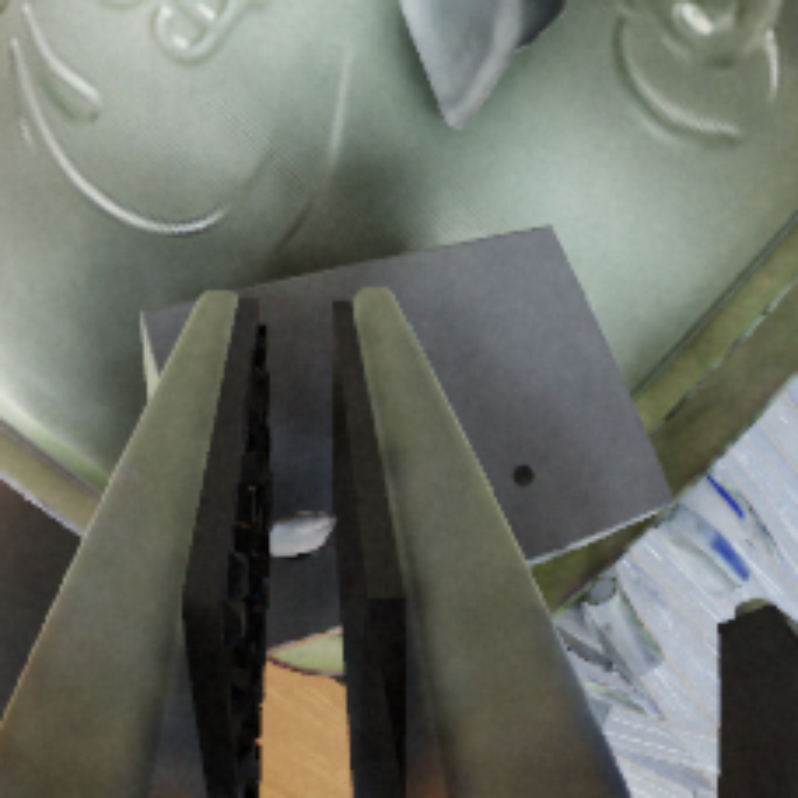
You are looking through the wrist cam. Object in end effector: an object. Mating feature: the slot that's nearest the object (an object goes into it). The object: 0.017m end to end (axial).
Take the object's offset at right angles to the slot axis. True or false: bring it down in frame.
False
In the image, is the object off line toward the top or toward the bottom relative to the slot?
Toward the bottom
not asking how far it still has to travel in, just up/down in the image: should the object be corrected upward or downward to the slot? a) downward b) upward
b
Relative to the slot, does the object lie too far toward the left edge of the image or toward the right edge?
It lies too far toward the left edge.
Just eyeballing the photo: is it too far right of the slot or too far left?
It's too far left.
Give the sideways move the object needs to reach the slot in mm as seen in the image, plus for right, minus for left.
+1.5 mm
